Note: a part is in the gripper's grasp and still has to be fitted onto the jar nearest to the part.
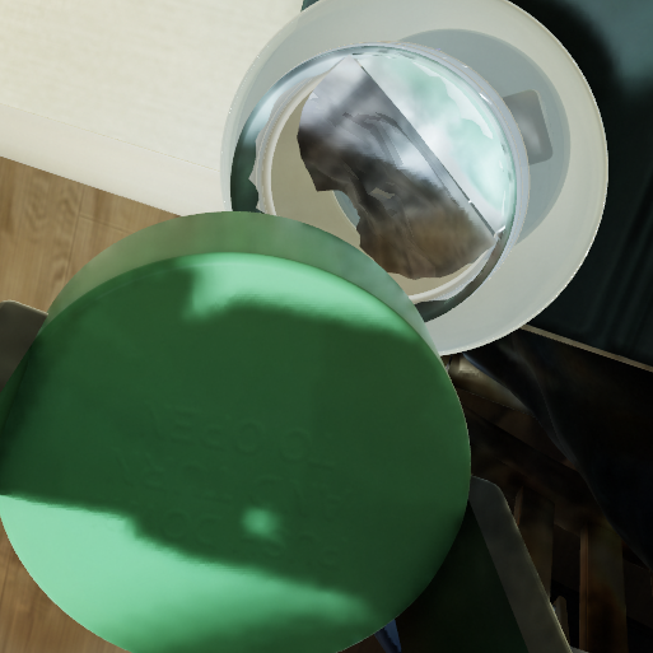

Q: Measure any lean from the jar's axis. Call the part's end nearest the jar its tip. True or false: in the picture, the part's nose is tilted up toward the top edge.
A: True
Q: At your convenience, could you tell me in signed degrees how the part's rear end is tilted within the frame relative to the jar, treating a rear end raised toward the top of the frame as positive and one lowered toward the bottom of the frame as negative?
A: -7.2°
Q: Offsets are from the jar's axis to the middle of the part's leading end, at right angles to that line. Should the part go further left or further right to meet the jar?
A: right
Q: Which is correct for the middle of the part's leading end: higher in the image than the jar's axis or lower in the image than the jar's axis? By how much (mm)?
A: lower, 29.6 mm
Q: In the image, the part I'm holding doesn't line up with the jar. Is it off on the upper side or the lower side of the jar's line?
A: lower
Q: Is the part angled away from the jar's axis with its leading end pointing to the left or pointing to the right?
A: left
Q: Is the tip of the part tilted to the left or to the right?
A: The tip is tilted to the left.
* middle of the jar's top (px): (365, 192)
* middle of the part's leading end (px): (232, 412)
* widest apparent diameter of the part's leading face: 418 px
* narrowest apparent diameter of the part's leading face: 373 px
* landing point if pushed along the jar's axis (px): (288, 354)
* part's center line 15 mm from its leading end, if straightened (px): (192, 453)
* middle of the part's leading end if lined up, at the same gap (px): (324, 213)
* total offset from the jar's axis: 32.2 mm
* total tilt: 19.7°
